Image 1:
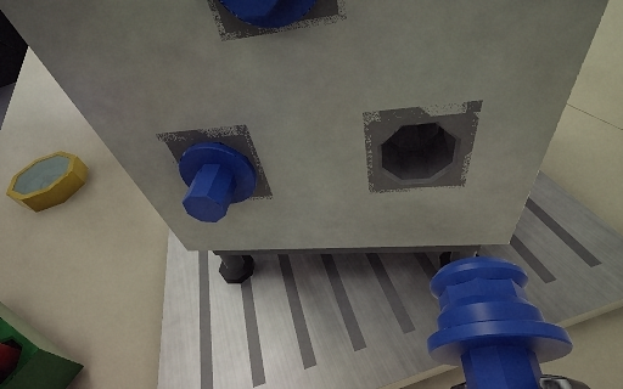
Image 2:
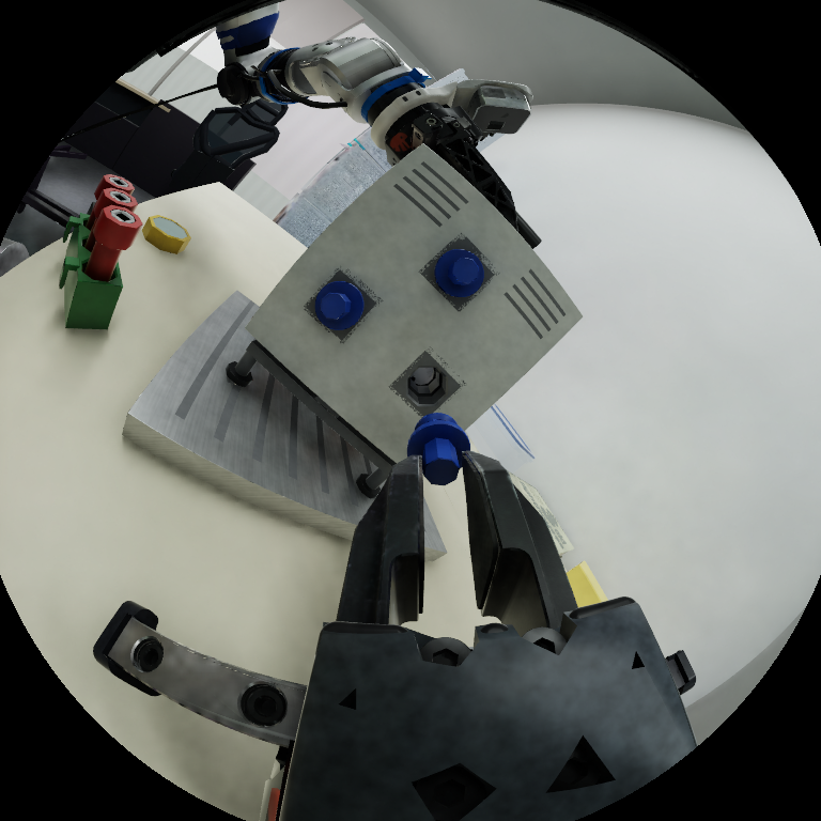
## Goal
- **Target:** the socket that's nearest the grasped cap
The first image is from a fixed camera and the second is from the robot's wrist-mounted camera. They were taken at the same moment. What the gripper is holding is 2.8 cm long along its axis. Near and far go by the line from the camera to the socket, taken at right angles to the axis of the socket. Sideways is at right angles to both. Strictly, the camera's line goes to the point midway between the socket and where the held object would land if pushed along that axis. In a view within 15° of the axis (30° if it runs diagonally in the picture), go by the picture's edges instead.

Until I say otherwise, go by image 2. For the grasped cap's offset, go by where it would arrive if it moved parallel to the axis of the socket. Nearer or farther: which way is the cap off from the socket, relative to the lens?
Farther

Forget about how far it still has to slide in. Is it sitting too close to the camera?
No

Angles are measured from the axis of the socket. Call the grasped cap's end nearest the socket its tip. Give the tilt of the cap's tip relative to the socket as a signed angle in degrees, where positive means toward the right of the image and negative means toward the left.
+4°

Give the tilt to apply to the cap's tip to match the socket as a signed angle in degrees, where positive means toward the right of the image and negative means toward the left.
-4°

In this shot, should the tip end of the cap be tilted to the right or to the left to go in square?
It should be tilted to the left.

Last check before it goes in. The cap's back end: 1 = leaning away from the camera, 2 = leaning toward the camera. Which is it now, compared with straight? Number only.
1

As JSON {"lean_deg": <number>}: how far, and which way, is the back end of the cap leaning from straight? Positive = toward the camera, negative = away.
{"lean_deg": -4}
